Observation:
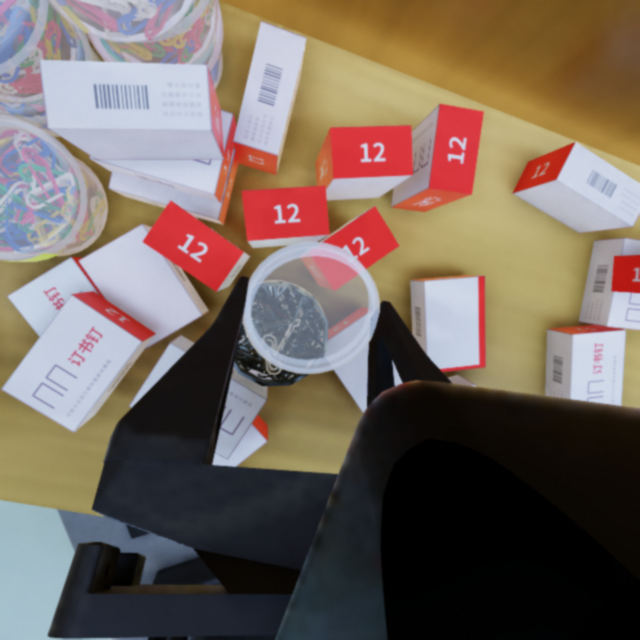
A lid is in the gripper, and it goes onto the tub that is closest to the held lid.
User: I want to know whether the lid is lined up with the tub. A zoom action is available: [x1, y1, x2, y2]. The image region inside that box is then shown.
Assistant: [180, 100, 470, 390]
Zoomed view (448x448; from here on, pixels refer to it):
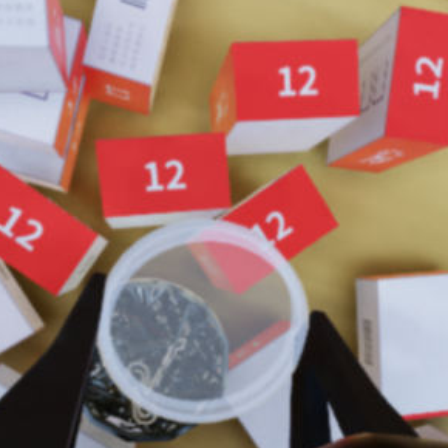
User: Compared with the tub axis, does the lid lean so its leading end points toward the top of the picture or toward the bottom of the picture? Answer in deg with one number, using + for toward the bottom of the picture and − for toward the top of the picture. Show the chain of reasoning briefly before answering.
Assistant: Leading end at (201, 320)
10 mm back along its center line: (206, 335)
If it were straight, that would be at (206, 324)
The difference has a component of 10.8 px toward the bottom of the picture
At about 3.89 px/mm, that's 10.8 / 3.89 = 2.8 mm
Its rear end leans asin(2.8 / 10) = 16° that way, so its leading end points toward the top of the picture
=> -16
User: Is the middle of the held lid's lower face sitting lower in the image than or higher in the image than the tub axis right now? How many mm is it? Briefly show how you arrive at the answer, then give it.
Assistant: Leading end at (201, 320), tub at (149, 363)
Gap along the axis ≈ 15.6 mm
Pushed straight on, it lands at (196, 315)
Its miss has a component of 47.3 px toward the top of the picture
Scale that way ≈ 3.33 px/mm
Offset = 47.3 / 3.33 = 14.2 mm
=> 14.2 mm higher
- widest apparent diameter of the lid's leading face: 205 px
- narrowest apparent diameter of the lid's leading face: 188 px
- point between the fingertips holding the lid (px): (207, 305)
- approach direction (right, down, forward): [-0.13, -0.13, 0.98]
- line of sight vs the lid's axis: 23 degrees
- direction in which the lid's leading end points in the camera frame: [-0.13, -0.40, 0.91]
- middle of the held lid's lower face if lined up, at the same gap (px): (150, 373)
